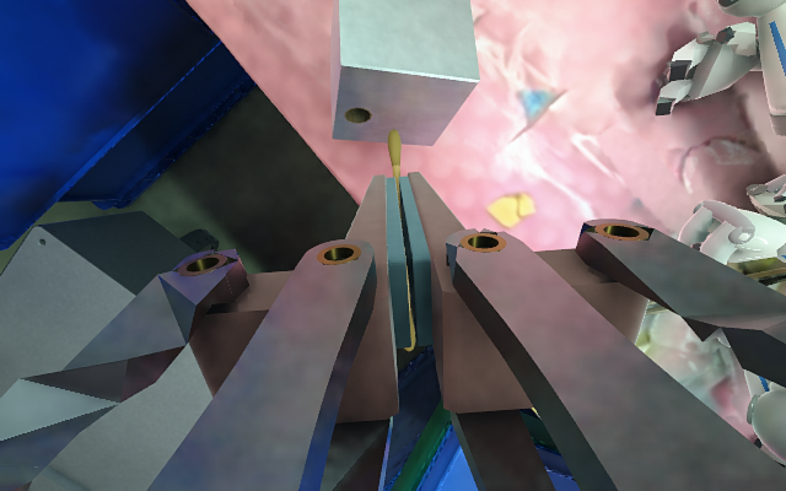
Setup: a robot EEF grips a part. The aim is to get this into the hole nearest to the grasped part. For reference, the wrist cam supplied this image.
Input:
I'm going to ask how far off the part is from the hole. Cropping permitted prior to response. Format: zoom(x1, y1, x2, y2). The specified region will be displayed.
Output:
zoom(320, 80, 460, 220)
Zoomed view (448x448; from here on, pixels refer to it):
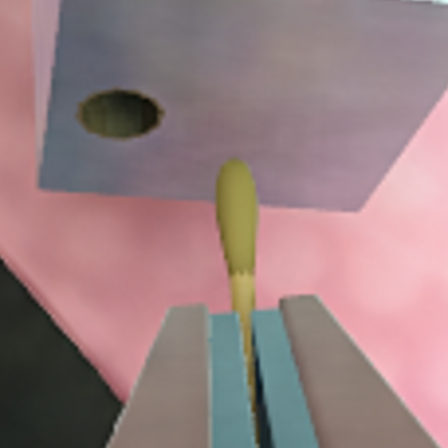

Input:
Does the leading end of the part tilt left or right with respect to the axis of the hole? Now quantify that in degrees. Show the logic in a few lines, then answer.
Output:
Leading end at [233, 160]
20 mm back along its center line: [245, 335]
If it were straight, that would be at [244, 328]
The difference has a component of 2.7 px right
At about 9.13 px/mm, that's 2.7 / 9.13 = 0.3 mm
Its tail end leans asin(0.3 / 20) = 1° that way, so its leading end points left
So: left, 1°

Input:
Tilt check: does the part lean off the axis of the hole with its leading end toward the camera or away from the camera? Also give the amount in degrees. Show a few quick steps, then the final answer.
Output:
If it were straight, the part would be seen about 59° from end-on
It's seen about 66° from end-on
Its tail end leans 66 - 59 = 7° away from the camera, so its leading end points toward the camera
So: toward, 7°

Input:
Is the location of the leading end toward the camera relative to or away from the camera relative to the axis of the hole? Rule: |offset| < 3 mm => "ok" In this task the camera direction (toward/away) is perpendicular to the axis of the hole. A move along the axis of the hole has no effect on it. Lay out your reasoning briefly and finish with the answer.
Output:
Leading end at [233, 160], hole at [120, 115]
Gap along the axis ≈ 3.6 mm
Pushed straight in, it lands at [231, 131]
Its miss has a component of 20.5 px away from the camera
Scale that way ≈ 5.27 px/mm
Offset = 20.5 / 5.27 = 3.9 mm
So: away

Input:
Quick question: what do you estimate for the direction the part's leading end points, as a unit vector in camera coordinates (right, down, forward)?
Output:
[-0.07, -0.99, 0.07]
